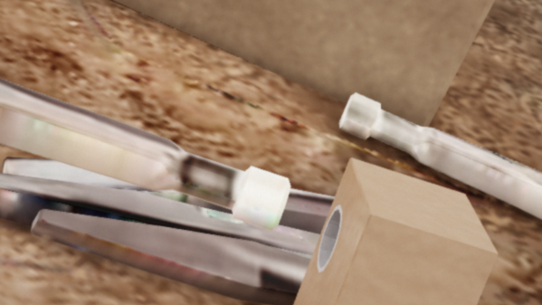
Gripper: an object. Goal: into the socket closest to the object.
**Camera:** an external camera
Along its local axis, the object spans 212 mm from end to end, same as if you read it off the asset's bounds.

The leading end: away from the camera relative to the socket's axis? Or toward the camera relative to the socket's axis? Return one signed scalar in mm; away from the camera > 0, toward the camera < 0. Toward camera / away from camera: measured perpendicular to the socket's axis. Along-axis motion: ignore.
-1.2
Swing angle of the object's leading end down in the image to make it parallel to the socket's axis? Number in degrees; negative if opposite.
-1
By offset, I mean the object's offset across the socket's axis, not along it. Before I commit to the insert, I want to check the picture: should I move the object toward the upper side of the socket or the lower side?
Move it toward the lower side in the picture.
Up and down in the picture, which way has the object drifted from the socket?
Up
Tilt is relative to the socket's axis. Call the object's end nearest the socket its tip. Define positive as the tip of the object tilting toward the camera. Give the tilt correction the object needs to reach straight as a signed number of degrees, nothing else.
-8
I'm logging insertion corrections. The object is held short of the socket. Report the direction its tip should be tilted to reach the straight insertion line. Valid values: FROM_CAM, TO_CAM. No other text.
FROM_CAM
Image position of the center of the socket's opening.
(329, 238)
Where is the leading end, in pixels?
(284, 206)
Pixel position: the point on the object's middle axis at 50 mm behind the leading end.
(153, 162)
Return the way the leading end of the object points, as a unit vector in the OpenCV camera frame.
[0.95, 0.32, 0.07]
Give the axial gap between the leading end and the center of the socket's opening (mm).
20.0 mm
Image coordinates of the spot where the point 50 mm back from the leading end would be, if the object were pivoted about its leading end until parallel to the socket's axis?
(152, 165)
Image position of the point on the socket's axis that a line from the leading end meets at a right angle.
(278, 222)
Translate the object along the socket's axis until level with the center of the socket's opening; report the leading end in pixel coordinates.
(335, 221)
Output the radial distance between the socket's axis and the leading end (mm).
6.5 mm
